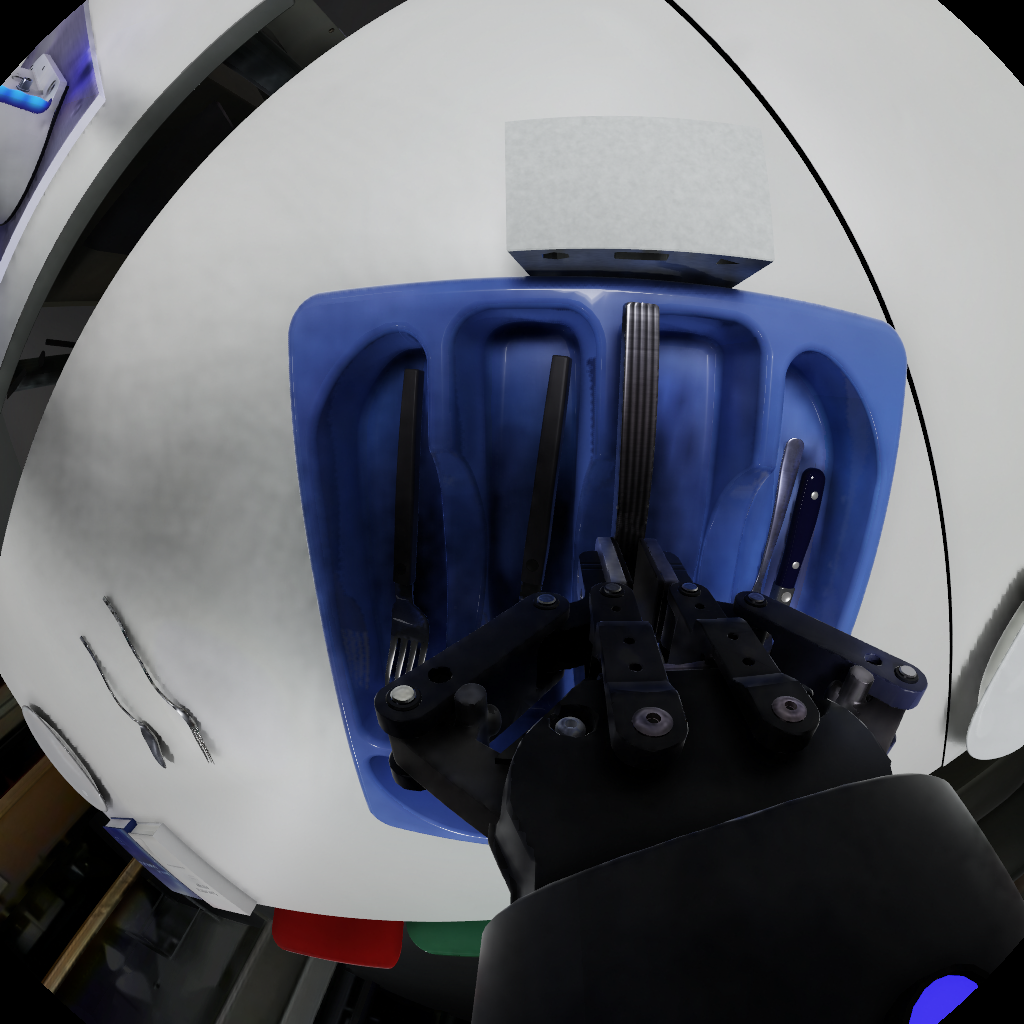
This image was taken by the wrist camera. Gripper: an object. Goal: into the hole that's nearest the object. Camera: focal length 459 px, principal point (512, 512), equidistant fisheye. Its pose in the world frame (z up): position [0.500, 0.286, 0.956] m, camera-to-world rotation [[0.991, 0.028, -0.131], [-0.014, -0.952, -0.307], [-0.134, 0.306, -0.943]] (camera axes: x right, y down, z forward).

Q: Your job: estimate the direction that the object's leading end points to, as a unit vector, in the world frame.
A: [0.02, 1.00, 0.02]

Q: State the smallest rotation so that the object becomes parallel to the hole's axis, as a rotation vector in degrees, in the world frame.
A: [-1, 0, 1]

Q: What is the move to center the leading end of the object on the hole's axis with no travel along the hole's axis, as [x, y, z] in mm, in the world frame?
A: [0.7, 0.0, -1.9]

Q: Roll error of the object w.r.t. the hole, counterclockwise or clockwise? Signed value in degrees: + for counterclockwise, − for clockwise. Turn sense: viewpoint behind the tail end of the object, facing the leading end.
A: -19.1

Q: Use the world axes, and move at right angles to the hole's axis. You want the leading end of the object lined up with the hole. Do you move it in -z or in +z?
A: -z

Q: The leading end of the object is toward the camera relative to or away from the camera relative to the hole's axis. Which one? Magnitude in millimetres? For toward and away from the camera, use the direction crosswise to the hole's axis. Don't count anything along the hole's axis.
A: 2.0 mm toward

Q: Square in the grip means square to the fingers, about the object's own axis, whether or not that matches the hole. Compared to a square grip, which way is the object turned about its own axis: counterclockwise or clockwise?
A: clockwise

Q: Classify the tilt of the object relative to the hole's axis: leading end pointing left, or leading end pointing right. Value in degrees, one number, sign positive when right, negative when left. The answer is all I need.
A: 1.4

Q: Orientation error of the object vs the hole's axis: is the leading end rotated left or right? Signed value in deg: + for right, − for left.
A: 1.4

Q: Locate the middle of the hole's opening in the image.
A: (641, 256)

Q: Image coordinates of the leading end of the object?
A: (641, 303)

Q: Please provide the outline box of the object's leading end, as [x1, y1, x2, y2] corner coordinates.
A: [622, 301, 659, 305]

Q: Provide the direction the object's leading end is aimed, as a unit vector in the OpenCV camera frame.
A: [0.00, -0.95, -0.33]

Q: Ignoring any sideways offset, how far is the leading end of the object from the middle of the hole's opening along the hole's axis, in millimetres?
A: 16.8 mm

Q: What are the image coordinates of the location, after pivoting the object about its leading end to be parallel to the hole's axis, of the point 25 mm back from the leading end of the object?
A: (640, 377)

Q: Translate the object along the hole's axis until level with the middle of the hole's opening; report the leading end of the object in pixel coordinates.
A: (640, 254)

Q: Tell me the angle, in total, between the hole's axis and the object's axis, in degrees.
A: 1.6
